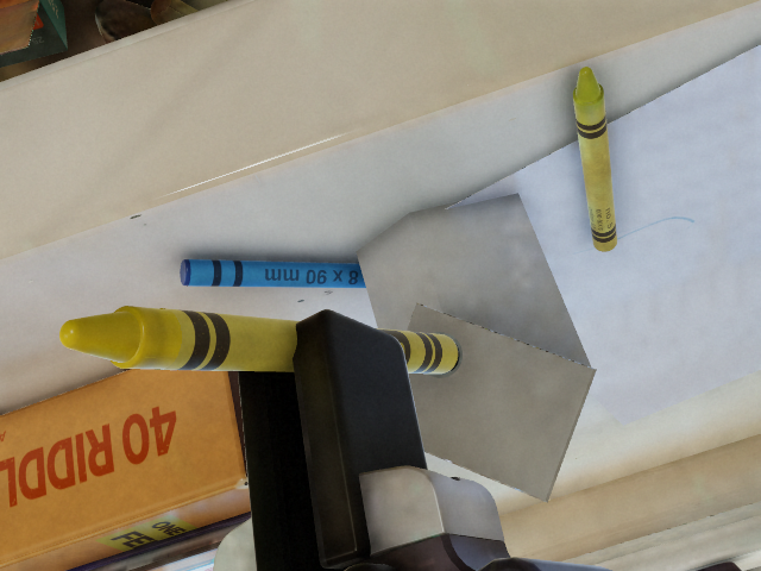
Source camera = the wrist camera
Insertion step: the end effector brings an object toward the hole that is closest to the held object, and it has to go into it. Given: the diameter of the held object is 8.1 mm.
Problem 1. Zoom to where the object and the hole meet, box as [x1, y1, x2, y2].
[390, 270, 520, 400]
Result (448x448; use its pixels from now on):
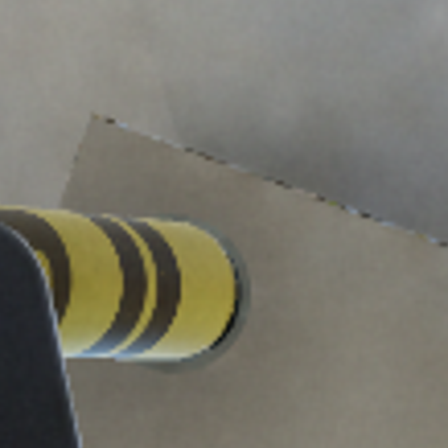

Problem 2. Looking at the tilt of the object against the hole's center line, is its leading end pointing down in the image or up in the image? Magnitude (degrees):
Down, 1 degree

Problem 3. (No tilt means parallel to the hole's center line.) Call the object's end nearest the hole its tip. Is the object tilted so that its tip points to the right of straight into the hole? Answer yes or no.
yes

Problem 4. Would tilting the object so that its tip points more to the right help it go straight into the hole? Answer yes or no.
no

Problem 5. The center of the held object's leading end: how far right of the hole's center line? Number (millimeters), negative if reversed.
3.8

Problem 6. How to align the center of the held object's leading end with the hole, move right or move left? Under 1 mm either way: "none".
Left

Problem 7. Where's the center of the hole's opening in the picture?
[172, 293]

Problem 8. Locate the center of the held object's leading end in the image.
[179, 290]

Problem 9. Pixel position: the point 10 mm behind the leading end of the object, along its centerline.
[93, 285]

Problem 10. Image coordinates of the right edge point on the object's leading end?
[240, 289]

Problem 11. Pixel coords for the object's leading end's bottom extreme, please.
[179, 359]

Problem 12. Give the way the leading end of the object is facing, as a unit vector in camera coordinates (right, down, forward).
[0.55, 0.09, 0.83]

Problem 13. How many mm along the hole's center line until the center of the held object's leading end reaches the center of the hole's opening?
Can't tell exactly when looking along the axis: roughly 10 to 31 mm. A side view would settle it.

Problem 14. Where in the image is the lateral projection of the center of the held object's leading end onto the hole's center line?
[117, 290]

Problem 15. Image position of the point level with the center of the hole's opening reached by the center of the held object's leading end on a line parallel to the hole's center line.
[228, 293]
